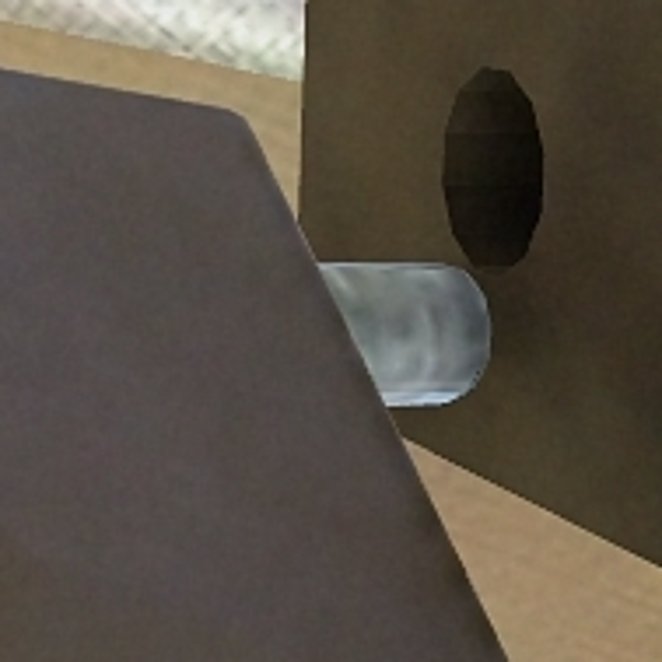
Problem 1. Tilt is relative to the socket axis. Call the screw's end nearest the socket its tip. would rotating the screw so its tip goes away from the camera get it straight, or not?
no
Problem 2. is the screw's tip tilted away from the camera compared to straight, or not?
yes
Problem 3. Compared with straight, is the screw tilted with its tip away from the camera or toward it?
It's tilted with its tip away from the camera.
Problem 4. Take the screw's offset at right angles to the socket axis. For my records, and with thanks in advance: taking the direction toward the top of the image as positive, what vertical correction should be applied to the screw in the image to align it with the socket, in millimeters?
+5.5 mm
